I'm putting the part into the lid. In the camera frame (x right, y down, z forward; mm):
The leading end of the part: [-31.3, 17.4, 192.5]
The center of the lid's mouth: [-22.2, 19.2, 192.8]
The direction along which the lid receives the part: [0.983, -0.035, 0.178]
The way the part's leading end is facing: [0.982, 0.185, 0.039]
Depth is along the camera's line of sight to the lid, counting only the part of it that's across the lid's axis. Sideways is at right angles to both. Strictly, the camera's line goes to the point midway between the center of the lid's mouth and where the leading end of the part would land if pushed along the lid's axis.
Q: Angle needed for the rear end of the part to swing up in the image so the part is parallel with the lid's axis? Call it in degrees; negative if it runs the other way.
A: -13

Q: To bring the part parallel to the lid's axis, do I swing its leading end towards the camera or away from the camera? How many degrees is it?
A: away, 7°

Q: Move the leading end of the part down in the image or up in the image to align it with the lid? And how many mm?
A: down, 2 mm
